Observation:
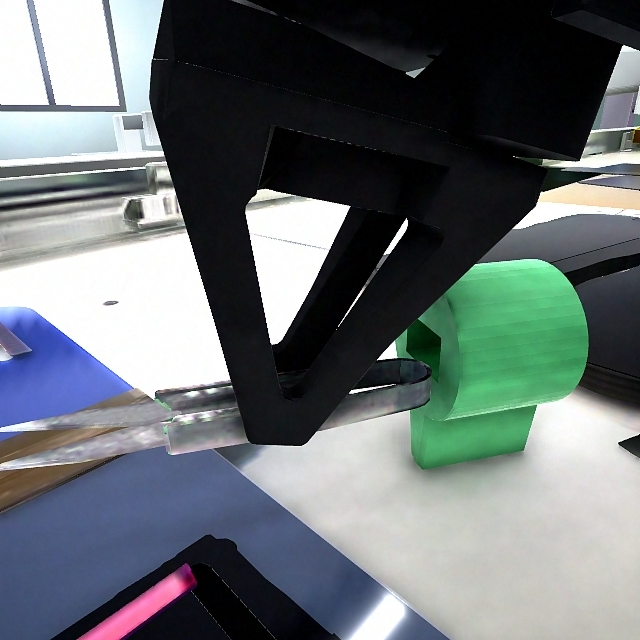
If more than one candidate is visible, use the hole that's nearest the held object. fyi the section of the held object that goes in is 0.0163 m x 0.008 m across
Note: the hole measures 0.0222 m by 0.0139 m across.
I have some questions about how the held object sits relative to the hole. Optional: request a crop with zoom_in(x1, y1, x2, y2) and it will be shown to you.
zoom_in(280, 260, 550, 530)
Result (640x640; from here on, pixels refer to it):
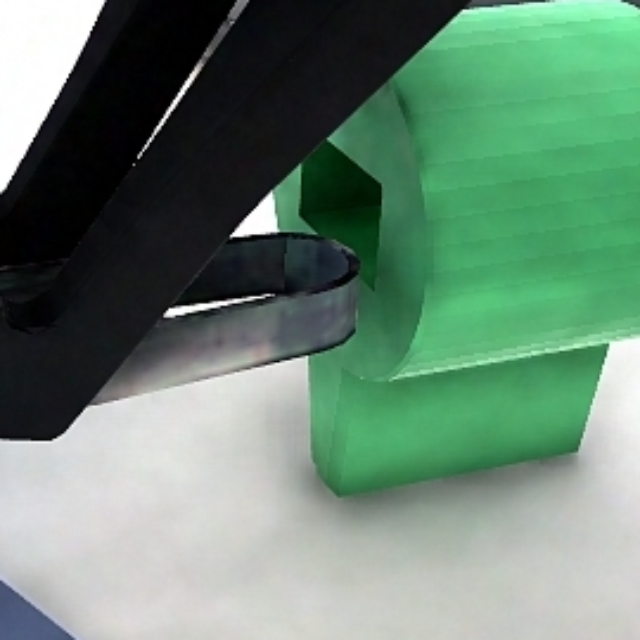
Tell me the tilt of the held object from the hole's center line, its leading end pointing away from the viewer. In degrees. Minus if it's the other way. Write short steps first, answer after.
If it were straight, the held object would be seen about 66° from end-on
It's seen about 66° from end-on
Its back end leans 66 - 66 = 0°
So: 0
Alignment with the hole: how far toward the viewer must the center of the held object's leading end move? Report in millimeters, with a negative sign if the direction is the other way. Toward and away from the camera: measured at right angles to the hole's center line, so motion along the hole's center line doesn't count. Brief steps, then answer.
Leading end at [352, 280], hole at [337, 201]
Gap along the axis ≈ 2.4 mm
Pushed straight in, it lands at [371, 277]
Its miss has a component of 21.1 px toward the viewer
Scale that way ≈ 3.47 px/mm
Offset = 21.1 / 3.47 = 6.1 mm
So: -6.1
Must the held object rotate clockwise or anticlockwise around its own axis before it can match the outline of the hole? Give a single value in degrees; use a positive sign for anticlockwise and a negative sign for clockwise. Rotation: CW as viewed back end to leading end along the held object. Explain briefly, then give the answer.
Across its leading end, its midline runs from [350, 309] to [354, 250]
Matched to the hole, that would run from [350, 309] to [354, 250]
So it's rolled about 0°
So: 0
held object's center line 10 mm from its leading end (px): [274, 292]
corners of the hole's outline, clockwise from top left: [303, 120], [382, 185], [374, 292], [299, 215]
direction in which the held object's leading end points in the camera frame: [0.97, -0.12, 0.21]
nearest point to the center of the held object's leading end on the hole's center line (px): [319, 204]
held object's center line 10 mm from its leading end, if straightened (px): [273, 292]
